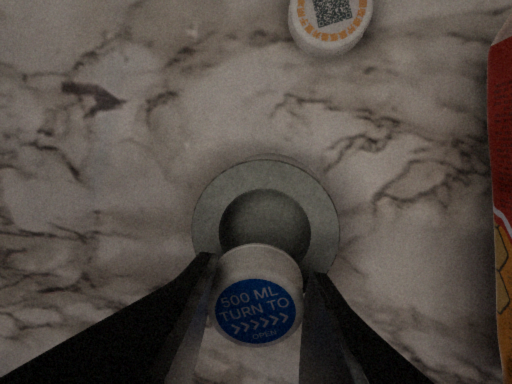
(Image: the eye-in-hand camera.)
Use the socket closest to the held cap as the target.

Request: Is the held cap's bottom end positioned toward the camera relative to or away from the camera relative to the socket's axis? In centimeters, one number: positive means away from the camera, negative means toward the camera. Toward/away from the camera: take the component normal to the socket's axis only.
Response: 1.6

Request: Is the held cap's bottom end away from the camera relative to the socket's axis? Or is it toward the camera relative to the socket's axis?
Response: Away

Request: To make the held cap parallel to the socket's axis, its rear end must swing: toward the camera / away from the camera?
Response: Toward

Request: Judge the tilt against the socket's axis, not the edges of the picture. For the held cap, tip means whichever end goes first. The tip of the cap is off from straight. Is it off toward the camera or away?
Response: toward
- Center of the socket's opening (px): [264, 234]
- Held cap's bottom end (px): [256, 282]
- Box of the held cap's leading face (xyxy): [211, 242, 302, 318]
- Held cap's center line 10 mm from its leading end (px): [255, 301]
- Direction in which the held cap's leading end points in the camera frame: [0.03, -0.37, 0.93]
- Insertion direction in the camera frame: [0.09, -0.17, 0.98]
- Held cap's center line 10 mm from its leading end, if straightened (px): [253, 296]
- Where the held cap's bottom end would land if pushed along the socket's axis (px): [257, 276]
